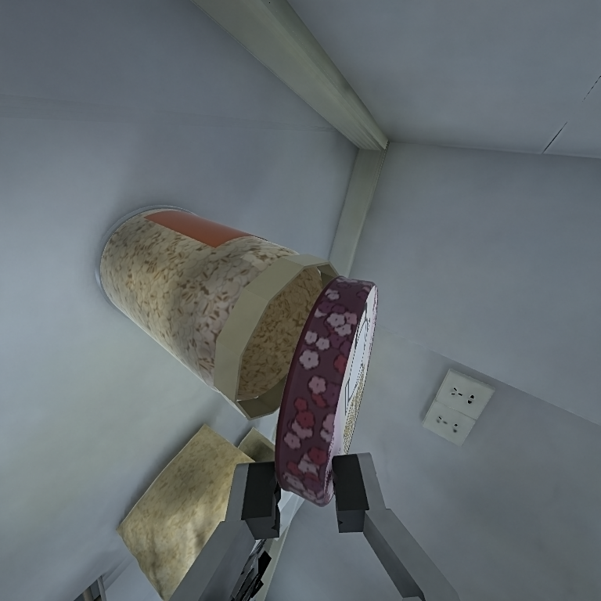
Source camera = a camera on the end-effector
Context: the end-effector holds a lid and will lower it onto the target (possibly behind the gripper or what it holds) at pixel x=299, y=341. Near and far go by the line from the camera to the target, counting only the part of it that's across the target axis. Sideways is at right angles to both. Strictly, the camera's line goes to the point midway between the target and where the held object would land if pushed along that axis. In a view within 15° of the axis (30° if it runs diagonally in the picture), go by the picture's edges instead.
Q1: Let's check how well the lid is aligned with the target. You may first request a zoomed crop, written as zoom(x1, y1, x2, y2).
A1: zoom(100, 170, 440, 510)
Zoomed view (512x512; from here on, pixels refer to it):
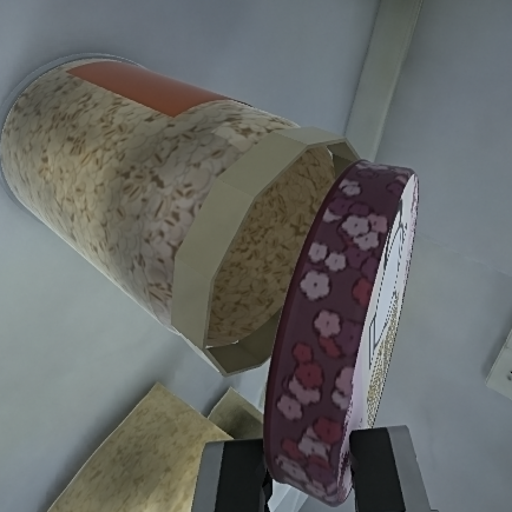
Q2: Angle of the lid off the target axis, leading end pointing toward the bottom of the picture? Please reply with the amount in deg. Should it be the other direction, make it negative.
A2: 13.6
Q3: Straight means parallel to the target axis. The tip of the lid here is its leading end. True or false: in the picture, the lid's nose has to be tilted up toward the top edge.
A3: True
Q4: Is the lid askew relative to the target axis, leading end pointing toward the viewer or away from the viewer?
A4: toward
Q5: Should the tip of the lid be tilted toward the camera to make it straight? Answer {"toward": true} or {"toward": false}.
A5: {"toward": false}
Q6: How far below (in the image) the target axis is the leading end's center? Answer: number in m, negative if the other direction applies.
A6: 0.0083
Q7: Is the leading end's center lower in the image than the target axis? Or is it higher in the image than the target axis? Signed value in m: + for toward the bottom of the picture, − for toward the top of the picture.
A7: 0.0083
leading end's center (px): (335, 305)
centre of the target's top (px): (301, 258)
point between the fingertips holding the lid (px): (308, 439)
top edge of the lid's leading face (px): (371, 172)
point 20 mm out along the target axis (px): (346, 284)
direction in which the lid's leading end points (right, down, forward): [-0.91, -0.18, 0.38]
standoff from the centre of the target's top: 0.0198 m
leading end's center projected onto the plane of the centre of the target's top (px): (291, 278)
